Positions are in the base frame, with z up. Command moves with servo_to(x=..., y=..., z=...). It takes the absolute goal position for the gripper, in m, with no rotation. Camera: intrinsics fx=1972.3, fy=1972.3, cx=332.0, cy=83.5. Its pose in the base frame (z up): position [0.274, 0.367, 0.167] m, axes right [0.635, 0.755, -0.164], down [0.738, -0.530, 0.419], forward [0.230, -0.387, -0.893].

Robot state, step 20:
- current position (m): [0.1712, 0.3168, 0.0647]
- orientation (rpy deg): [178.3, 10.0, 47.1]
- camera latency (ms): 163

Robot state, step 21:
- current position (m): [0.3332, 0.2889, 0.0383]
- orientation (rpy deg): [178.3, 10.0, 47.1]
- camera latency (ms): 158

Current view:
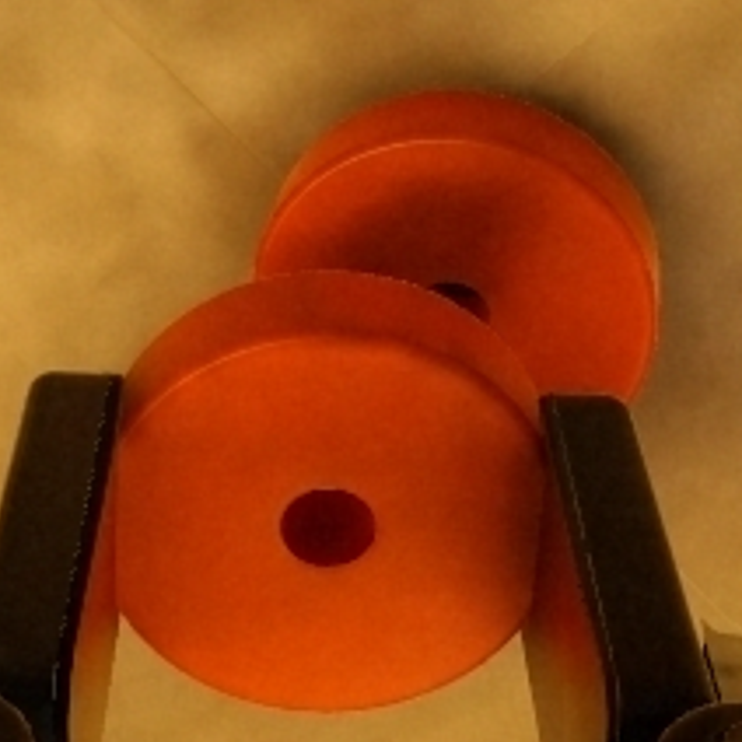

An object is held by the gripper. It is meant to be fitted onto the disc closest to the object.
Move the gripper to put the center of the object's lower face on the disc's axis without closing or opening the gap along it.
servo_to(x=0.3364, y=0.2966, z=0.0383)
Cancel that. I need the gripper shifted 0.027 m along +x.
servo_to(x=0.3602, y=0.2889, z=0.0383)
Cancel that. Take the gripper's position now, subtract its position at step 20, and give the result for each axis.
[0.1620, -0.0279, -0.0264]
